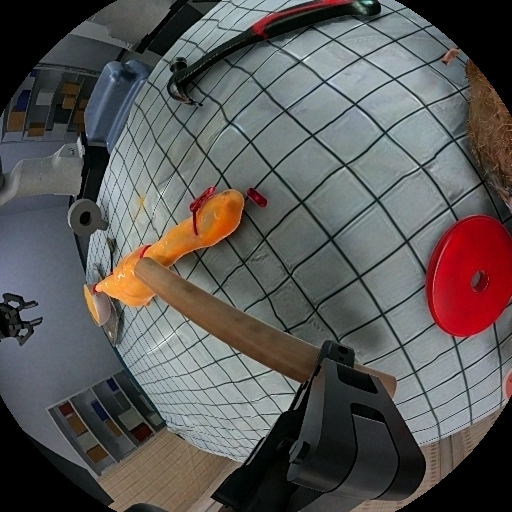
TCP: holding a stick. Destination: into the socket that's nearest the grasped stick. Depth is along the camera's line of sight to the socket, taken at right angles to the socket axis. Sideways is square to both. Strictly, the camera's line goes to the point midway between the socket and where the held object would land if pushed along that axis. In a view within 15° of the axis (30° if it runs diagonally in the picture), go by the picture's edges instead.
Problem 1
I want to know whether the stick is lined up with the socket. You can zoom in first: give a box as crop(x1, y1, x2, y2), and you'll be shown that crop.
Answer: crop(50, 190, 220, 360)
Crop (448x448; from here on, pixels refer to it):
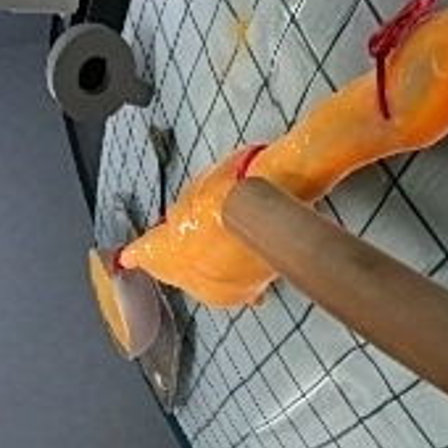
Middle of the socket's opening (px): (95, 75)
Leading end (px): (248, 206)
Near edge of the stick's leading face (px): (227, 190)
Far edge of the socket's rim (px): (107, 87)
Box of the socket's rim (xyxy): [77, 56, 111, 95]
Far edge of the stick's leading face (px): (267, 221)
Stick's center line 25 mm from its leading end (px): (283, 232)
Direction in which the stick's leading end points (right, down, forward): [-0.86, -0.34, 0.39]

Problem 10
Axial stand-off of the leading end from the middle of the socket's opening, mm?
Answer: Unclear from this far: probably 227 to 273 mm. A closer look would settle it.
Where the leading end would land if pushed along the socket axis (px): (93, 74)

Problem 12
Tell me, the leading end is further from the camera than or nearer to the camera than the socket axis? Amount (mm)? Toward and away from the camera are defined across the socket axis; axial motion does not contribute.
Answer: Can't tell exactly from this view: somewhere between 9 mm nearer and 1 mm further. A closer look or another angle would help.
